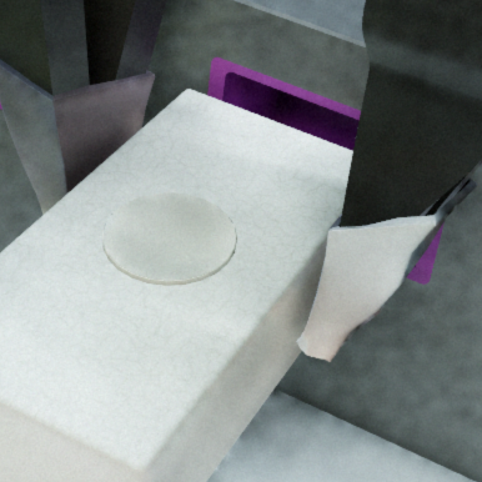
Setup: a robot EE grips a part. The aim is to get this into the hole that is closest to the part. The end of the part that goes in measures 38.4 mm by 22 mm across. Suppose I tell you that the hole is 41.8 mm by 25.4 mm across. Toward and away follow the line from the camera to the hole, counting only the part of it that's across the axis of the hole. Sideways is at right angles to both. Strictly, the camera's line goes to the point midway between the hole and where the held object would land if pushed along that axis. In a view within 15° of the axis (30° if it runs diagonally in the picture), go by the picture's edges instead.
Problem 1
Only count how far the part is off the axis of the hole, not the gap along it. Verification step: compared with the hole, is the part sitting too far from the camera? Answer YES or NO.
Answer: YES

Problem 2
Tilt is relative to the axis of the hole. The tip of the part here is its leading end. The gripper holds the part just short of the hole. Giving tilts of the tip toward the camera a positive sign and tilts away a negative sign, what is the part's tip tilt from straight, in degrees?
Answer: +5°

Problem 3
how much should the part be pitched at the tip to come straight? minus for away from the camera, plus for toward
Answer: -5°

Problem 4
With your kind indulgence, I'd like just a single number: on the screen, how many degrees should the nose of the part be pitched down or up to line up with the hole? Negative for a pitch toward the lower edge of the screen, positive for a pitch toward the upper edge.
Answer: -3°

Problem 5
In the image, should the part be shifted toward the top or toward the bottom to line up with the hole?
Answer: Toward the bottom

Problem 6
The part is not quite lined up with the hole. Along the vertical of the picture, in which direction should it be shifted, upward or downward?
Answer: Downward
